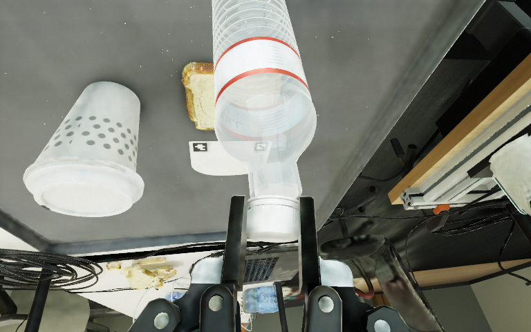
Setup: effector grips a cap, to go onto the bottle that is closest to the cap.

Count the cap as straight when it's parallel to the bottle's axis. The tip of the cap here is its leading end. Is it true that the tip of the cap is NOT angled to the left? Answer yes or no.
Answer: yes

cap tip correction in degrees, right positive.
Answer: -10

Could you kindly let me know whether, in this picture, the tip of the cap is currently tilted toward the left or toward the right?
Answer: The tip is tilted toward the right.

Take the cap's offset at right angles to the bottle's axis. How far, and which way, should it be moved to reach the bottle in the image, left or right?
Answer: 2.2 mm right

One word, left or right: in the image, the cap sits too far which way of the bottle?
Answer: left

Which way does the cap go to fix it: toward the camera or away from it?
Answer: Away from the camera, 3.6 mm.

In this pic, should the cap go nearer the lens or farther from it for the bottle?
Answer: Farther

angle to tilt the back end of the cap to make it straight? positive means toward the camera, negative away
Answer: +6°

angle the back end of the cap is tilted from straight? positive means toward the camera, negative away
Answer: -6°
